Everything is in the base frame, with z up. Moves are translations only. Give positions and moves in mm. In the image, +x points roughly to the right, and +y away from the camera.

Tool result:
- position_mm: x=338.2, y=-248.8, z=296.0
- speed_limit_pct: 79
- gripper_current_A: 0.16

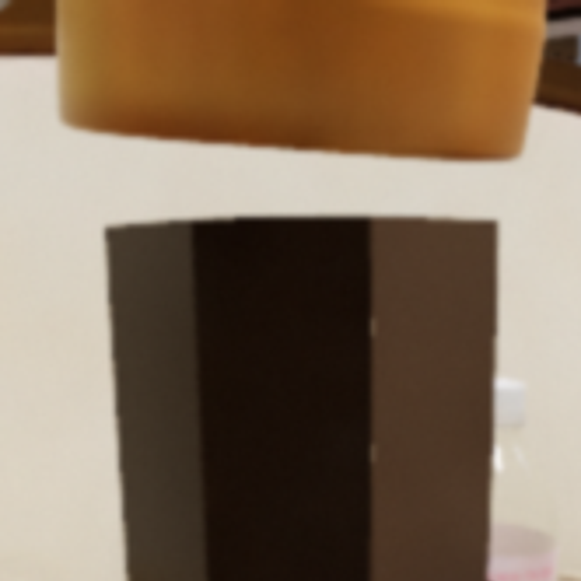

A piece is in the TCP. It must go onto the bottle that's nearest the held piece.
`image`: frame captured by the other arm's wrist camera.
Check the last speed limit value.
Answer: 79%
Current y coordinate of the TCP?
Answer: -248.8
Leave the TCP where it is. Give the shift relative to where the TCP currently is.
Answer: x=0.0, y=0.0, z=0.0
